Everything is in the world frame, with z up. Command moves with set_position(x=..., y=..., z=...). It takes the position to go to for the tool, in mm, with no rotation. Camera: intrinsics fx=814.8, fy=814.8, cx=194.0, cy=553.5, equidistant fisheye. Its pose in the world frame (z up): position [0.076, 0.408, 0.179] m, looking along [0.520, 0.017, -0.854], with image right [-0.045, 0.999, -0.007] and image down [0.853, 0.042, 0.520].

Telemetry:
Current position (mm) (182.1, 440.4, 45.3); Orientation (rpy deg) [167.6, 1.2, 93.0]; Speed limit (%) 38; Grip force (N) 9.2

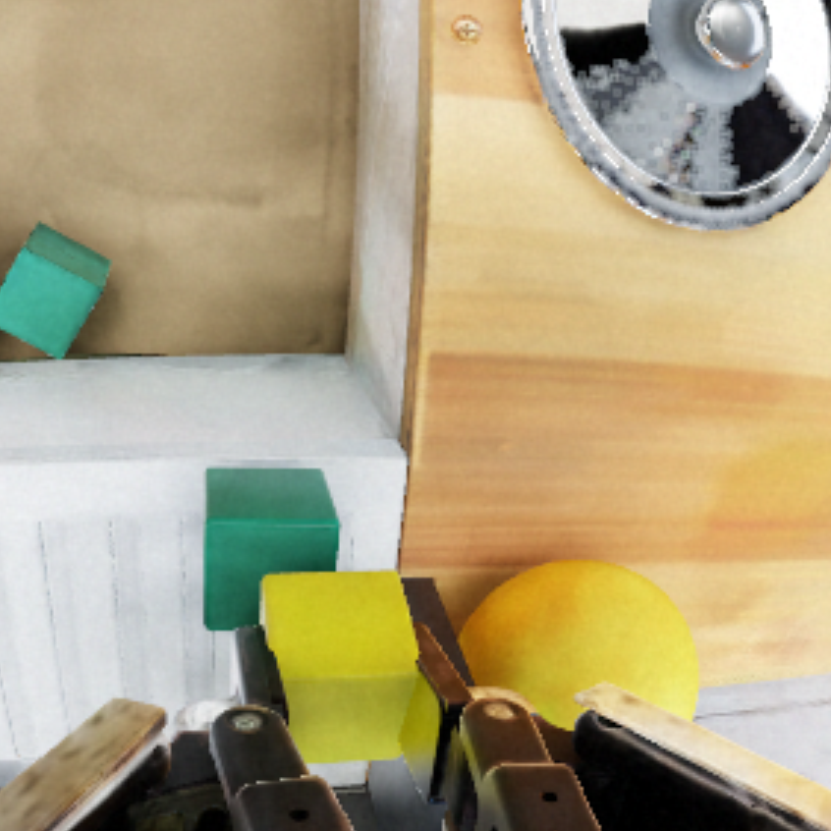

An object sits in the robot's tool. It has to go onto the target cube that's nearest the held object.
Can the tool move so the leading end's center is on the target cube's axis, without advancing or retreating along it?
set_position(x=176.4, y=428.1, z=45.3)
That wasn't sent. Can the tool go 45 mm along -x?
set_position(x=137.1, y=440.4, z=45.3)
